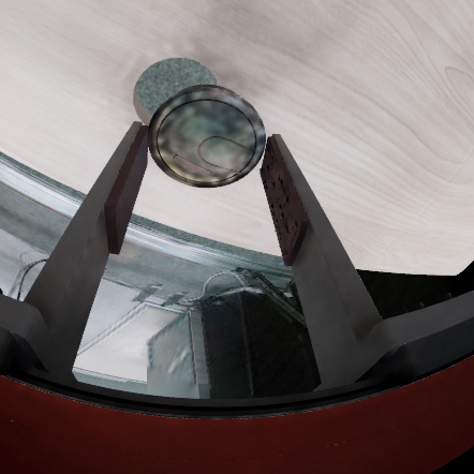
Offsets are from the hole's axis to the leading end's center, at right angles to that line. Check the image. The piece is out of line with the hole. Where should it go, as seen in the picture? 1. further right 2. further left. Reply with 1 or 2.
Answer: 2
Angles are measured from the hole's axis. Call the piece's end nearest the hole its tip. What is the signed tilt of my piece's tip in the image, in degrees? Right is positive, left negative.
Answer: 7°
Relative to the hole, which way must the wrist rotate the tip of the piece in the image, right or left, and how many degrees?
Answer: Left, 7 degrees
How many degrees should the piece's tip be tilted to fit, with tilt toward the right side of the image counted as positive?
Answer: -7°
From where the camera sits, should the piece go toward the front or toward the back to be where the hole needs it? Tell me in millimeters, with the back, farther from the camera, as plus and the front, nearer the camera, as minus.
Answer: -5 mm
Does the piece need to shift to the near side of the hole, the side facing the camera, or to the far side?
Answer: near
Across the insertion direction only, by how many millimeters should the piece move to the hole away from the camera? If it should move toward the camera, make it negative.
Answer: -5 mm
